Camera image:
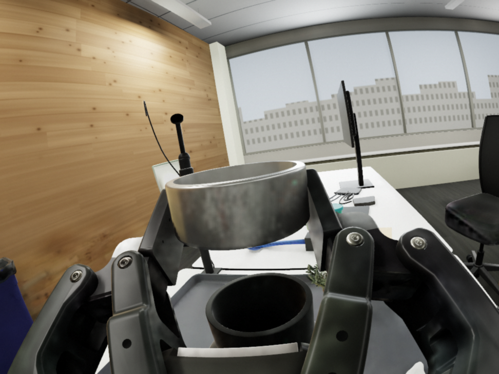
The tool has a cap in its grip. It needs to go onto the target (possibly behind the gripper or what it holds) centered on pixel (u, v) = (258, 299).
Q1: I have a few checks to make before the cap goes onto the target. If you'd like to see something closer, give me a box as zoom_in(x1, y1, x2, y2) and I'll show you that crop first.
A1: zoom_in(110, 74, 410, 374)
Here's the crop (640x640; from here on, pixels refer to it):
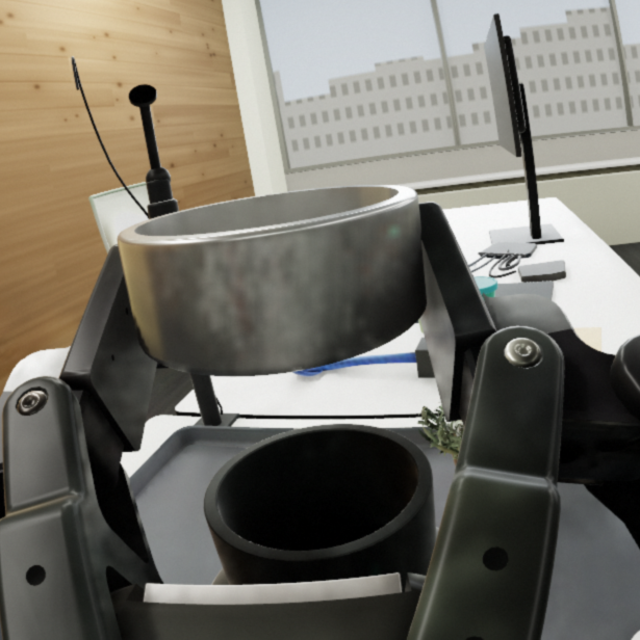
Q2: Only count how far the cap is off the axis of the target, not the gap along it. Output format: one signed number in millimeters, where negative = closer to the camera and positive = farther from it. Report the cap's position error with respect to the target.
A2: 6.0
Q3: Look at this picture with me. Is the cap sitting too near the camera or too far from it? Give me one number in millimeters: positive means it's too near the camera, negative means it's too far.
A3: -6.0 mm
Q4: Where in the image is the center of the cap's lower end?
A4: (282, 317)
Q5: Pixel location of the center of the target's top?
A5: (316, 481)
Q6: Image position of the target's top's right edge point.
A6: (428, 456)
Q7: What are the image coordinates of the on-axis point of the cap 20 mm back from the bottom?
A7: (267, 217)
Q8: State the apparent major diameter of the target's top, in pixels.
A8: 232 px
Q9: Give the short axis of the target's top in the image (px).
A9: 134 px
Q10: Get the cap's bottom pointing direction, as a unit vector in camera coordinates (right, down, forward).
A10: [0.14, 0.97, 0.18]
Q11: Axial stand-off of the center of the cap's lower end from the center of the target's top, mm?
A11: 35.4 mm
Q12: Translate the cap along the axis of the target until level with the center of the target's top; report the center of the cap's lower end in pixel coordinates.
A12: (311, 466)
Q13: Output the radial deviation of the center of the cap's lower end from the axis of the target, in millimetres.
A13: 6.0 mm
